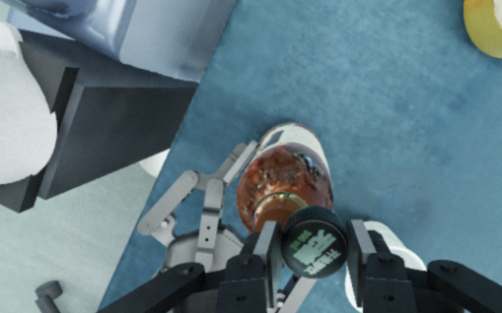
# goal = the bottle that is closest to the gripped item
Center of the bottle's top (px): (279, 231)
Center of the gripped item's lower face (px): (313, 235)
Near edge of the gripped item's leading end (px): (317, 205)
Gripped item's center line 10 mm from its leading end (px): (313, 244)
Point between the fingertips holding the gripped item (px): (314, 245)
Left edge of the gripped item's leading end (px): (282, 231)
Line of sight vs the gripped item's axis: 24°
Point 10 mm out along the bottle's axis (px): (278, 240)
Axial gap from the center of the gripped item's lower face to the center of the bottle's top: 3.7 mm
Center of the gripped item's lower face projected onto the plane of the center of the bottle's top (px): (313, 232)
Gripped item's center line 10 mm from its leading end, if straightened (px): (313, 244)
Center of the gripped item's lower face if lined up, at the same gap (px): (279, 234)

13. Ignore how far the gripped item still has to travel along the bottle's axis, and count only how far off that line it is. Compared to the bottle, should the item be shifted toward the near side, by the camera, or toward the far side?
Toward the far side, 1.9 mm.

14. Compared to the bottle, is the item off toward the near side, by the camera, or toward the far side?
Toward the near side, 1.9 mm.
